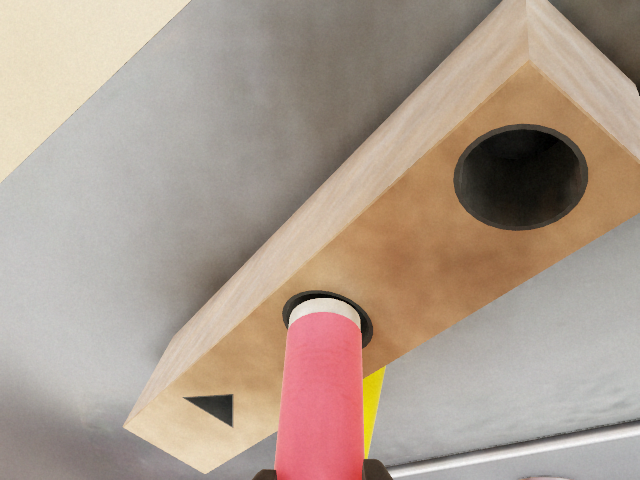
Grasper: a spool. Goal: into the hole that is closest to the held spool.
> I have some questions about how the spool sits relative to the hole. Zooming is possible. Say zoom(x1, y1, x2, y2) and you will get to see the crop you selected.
zoom(70, 90, 460, 480)
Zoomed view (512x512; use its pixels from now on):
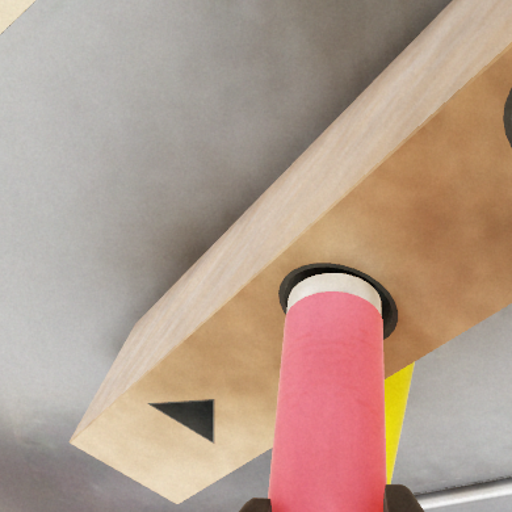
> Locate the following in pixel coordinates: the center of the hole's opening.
[337, 307]
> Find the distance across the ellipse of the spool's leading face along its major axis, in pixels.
92
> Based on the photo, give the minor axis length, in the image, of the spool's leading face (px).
61
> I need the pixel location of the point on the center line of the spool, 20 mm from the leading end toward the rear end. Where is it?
[331, 396]
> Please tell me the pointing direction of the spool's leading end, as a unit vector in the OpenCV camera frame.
[0.03, -0.66, 0.75]
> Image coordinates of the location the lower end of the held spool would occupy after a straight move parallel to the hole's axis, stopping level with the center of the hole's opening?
[340, 285]
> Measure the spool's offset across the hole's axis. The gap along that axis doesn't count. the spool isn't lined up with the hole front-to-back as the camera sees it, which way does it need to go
back, away from the camera
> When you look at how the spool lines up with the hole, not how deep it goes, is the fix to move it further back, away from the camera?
Yes
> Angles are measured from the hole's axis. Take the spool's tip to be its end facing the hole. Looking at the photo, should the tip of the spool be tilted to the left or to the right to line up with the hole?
To the right.
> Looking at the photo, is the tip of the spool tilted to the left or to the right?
To the left.
